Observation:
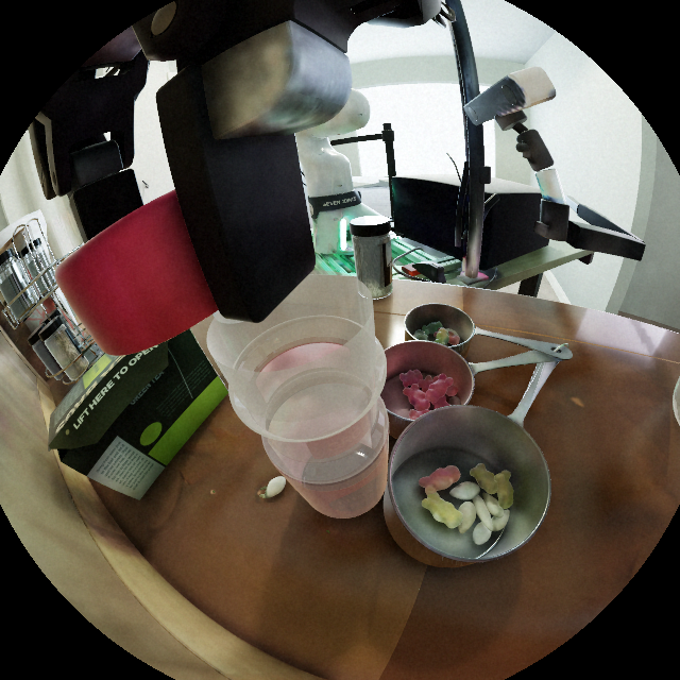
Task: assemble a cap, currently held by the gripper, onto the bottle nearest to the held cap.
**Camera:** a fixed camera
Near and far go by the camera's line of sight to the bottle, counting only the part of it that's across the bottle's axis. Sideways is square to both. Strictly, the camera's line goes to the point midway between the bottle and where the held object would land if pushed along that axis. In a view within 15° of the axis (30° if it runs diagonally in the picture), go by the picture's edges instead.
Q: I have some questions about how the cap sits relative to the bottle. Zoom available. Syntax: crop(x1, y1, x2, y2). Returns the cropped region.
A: crop(50, 110, 460, 520)
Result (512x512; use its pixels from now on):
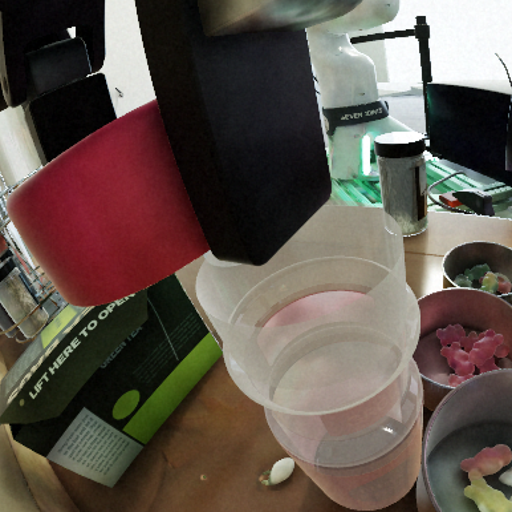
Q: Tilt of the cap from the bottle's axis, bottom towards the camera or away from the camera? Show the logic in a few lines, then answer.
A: If it were straight, the cap would be seen about 75° from end-on
It's seen about 73° from end-on
Its tail end leans 75 - 73 = 2° towards the camera, so its bottom points away from the camera
Answer: Away
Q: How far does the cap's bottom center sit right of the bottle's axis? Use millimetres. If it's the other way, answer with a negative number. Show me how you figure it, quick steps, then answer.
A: Bottom at (166, 206), bottle at (314, 310)
Gap along the axis ≈ 35.5 mm
Pushed straight on, it lands at (230, 332)
Its miss has a component of 85.9 px left
Scale that way ≈ 4.01 px/mm
Offset = 85.9 / 4.01 = 21.4 mm
Answer: -21.4
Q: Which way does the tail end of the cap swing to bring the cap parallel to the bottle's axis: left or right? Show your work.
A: Bottom at (166, 206)
20 mm back along its center line: (124, 115)
If it were straight, that would be at (131, 111)
The difference has a component of 6.2 px left
At about 5.47 px/mm, that's 6.2 / 5.47 = 1.1 mm
Its tail end leans asin(1.1 / 20) = 3° that way, so its bottom points right
Answer: Right
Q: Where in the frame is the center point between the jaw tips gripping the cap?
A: (174, 232)
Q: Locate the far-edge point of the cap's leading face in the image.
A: (169, 172)
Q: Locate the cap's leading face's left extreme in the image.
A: (66, 268)
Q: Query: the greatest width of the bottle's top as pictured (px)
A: 198 px
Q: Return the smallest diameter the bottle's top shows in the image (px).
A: 138 px
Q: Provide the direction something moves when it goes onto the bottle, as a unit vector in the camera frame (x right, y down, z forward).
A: [0.13, 0.76, 0.64]
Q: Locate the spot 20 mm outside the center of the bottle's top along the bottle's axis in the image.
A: (292, 241)
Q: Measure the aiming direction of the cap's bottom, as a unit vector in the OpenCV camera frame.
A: [0.16, 0.71, 0.69]
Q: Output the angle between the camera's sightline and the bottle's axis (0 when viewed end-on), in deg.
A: 48°
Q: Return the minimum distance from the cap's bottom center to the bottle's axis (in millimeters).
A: 22.2 mm
